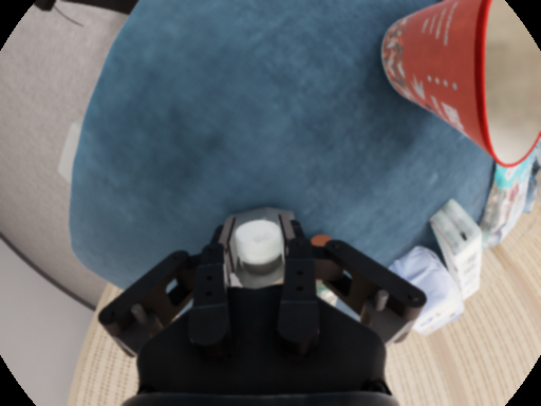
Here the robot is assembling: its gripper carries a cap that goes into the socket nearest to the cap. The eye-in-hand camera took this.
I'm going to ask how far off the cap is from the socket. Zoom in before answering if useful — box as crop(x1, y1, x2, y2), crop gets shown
crop(200, 210, 310, 320)
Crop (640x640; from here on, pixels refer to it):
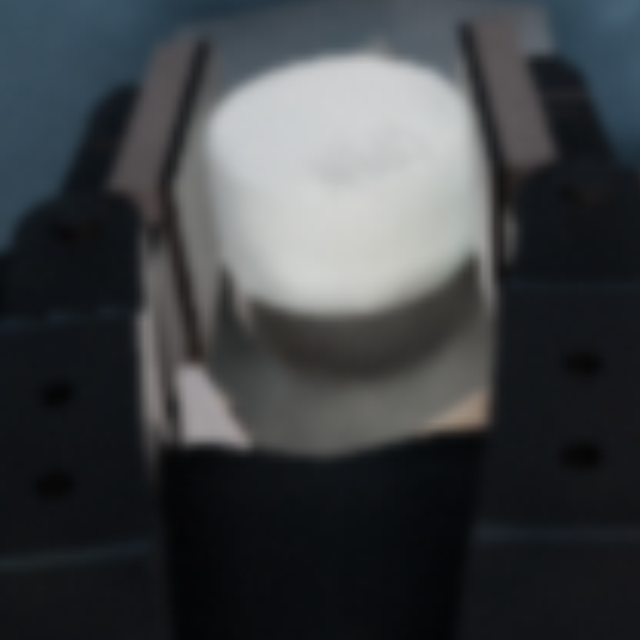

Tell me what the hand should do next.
Swing the cap's rear end 8° to the left and 23° toward the viewer, pivoting on its leading end. Then guide it straight in.
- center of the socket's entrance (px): [356, 265]
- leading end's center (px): [349, 234]
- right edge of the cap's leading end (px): [473, 211]
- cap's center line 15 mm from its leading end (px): [336, 127]
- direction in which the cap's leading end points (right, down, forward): [0.07, 0.91, 0.40]
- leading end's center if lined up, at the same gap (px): [347, 236]
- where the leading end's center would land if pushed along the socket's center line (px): [357, 263]
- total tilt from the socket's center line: 24°
